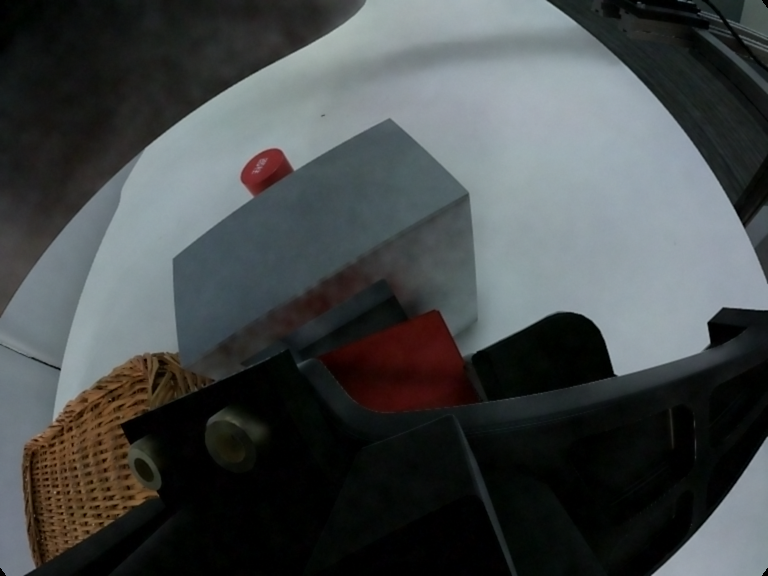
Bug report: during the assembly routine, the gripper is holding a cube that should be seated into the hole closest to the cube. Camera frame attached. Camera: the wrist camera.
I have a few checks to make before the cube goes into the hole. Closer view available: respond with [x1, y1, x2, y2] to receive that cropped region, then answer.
[150, 80, 570, 500]
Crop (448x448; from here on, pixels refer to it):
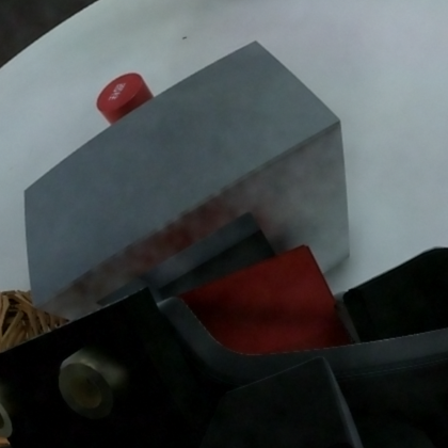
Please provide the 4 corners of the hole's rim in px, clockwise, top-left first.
(94, 303), (249, 210), (285, 270), (175, 332)
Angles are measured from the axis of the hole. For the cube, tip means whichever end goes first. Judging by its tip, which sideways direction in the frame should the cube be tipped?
Left
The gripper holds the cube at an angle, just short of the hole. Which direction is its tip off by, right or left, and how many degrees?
Right, 5 degrees
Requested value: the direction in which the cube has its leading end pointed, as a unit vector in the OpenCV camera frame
[-0.35, -0.80, 0.49]
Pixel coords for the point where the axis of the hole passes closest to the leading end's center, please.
(208, 296)
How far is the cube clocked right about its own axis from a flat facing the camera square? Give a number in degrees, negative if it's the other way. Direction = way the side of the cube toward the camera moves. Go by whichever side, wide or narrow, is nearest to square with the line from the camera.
-3
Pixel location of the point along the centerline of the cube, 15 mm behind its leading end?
(258, 335)
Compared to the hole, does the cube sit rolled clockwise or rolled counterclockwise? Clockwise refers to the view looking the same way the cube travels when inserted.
clockwise
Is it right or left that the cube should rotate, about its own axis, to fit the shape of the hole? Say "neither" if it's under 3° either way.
left
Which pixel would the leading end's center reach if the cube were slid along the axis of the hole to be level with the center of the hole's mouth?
(238, 287)
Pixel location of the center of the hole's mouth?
(203, 286)
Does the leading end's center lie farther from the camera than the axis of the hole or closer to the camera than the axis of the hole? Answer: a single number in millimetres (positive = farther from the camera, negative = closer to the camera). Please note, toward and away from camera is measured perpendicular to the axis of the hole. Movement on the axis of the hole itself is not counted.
14
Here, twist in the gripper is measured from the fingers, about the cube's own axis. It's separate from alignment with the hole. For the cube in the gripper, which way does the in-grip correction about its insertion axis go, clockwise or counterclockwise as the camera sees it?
counterclockwise
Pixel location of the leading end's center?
(243, 296)
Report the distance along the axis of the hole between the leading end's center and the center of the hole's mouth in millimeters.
4 mm
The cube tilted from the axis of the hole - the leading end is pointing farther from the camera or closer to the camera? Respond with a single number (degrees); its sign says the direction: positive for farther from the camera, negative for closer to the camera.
-2
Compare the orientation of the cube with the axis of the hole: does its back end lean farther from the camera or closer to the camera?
farther
